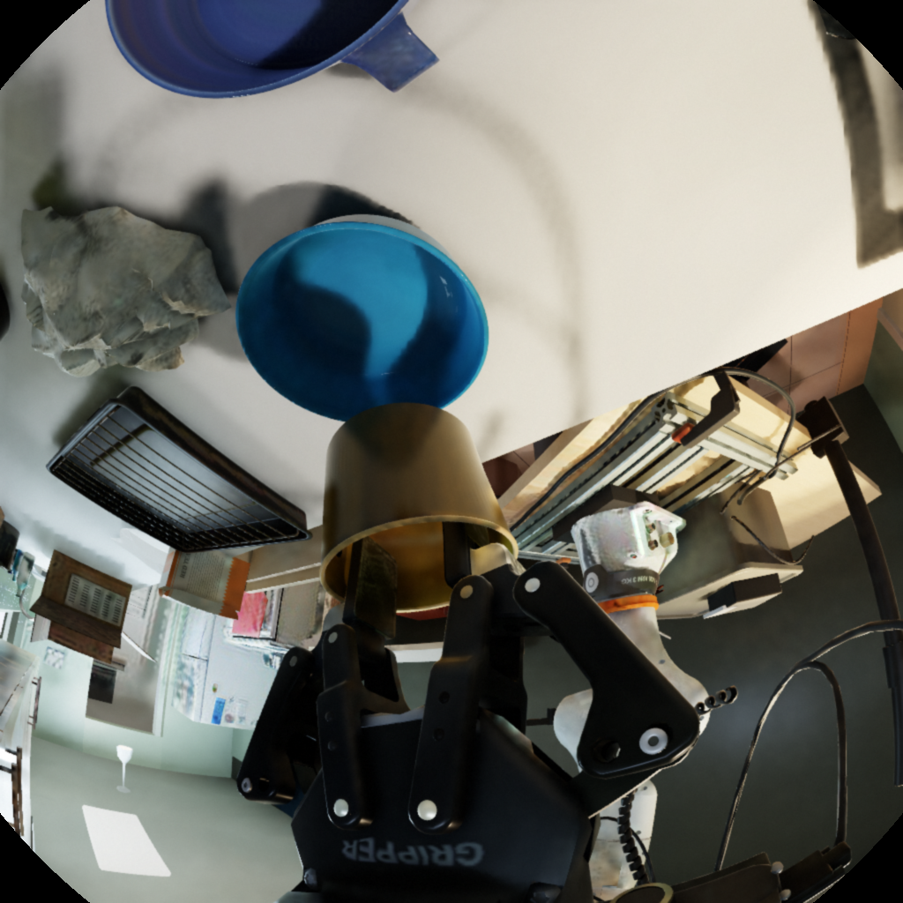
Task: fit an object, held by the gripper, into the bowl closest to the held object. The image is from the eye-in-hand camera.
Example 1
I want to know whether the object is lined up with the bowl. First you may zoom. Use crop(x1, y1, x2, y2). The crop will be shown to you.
crop(130, 90, 660, 620)
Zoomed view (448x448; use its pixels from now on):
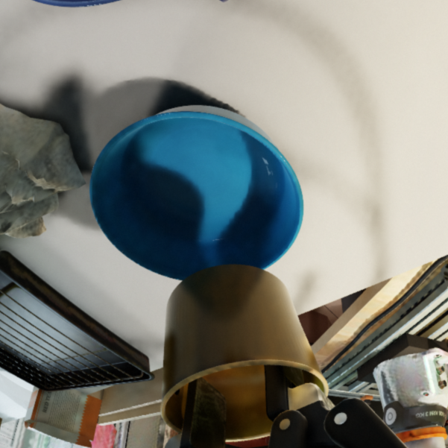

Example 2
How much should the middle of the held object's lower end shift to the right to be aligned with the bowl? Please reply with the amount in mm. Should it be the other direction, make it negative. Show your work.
Leading end at (229, 312), bowl at (191, 214)
Gap along the axis ≈ 41.2 mm
Pushed straight in, it lands at (235, 253)
Its miss has a component of 50.4 px to the right
Scale that way ≈ 1.78 px/mm
Offset = 50.4 / 1.78 = 28.3 mm
Final answer: -28.3

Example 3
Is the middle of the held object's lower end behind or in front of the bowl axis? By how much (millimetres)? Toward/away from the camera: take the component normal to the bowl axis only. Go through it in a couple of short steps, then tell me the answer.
Leading end at (229, 312), bowl at (191, 214)
Gap along the axis ≈ 41.2 mm
Pushed straight in, it lands at (235, 253)
Its miss has a component of 30.8 px away from the viewer
Scale that way ≈ 1.28 px/mm
Offset = 30.8 / 1.28 = 24.1 mm
Final answer: Behind, 24.1 mm

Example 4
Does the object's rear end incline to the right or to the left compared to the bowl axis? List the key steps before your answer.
Leading end at (229, 312)
50 mm back along its center line: (243, 398)
If it were straight, that would be at (220, 406)
The difference has a component of 19.2 px to the right
At about 2.29 px/mm, that's 19.2 / 2.29 = 8.4 mm
Its rear end leans asin(8.4 / 50) = 10° that way, so its leading end points to the left
Final answer: Right

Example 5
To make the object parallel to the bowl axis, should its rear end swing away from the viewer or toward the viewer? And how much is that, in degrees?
Away, 11°

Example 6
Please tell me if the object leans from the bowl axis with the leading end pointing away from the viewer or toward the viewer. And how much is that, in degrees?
Away, 11°
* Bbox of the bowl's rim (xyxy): [93, 117, 298, 281]
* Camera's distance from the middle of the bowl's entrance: 18.3 cm
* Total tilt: 15°
